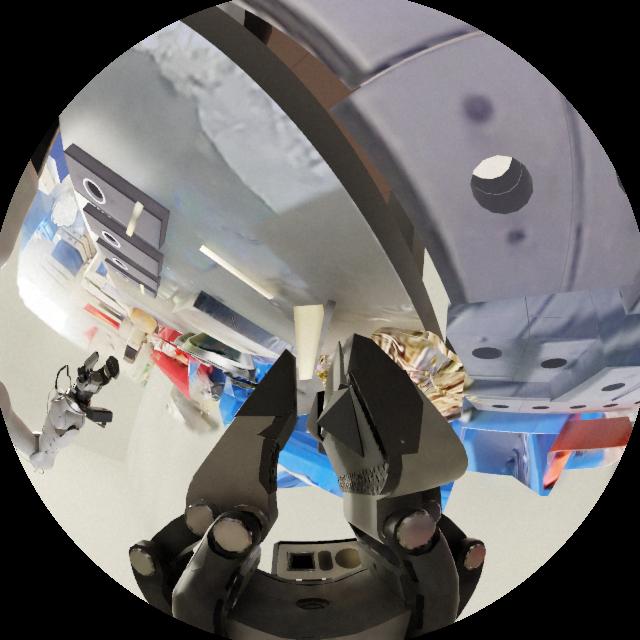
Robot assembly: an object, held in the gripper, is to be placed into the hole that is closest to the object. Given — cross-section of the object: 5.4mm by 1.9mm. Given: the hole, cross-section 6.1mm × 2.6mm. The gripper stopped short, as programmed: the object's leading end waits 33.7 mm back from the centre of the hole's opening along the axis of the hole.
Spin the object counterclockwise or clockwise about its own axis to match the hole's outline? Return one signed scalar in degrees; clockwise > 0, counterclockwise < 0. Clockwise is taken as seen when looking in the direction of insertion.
+25
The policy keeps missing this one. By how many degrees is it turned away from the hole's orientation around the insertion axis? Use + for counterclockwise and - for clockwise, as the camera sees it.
25°
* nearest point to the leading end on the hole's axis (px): (299, 386)
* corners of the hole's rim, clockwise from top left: (296, 387), (306, 390), (304, 395), (294, 391)
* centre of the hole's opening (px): (300, 391)
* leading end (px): (305, 377)
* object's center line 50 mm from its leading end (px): (307, 338)
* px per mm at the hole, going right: 1.7
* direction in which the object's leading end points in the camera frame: [-0.07, 0.42, 0.90]
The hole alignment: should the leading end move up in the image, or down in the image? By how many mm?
down, 4.4 mm
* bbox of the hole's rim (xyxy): [294, 387, 306, 395]
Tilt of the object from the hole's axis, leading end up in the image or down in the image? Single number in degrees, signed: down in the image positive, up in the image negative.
+4
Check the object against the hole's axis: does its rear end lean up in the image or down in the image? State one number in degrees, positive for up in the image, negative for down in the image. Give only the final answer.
+4
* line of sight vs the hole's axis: 3°
